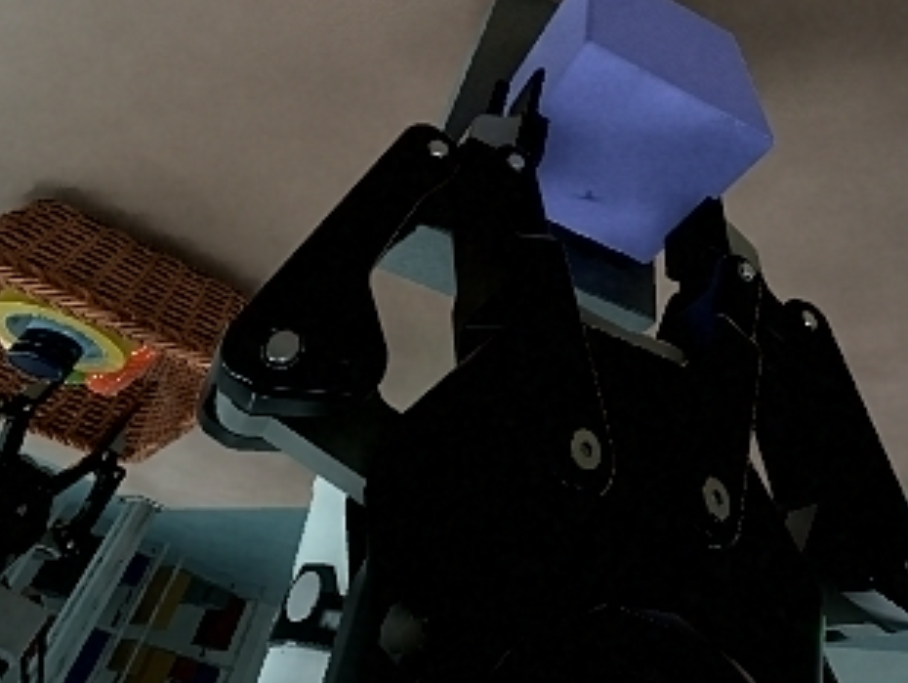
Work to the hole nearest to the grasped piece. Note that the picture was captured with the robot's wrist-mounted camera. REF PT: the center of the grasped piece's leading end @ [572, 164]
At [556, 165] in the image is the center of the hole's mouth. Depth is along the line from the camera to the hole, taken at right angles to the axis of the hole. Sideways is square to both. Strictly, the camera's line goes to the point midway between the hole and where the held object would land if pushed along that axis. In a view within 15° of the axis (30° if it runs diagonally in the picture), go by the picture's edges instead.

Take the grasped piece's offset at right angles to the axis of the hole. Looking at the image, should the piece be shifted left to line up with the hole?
Yes
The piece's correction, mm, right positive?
-4.2 mm
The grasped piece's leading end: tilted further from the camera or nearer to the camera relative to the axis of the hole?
Nearer
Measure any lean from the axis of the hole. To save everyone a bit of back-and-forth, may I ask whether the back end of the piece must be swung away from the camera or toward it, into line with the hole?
Toward
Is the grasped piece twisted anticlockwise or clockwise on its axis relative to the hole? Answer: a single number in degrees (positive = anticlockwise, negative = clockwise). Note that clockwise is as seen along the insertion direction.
0.0
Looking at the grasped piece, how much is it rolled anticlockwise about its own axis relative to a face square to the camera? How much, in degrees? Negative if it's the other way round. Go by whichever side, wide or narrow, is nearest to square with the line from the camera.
23.2
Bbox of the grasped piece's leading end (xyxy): [481, 80, 647, 267]
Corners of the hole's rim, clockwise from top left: [497, 77], [628, 141], [627, 271], [457, 198]
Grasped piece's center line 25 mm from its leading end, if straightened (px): [608, 121]
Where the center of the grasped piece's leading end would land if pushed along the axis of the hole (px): [566, 171]
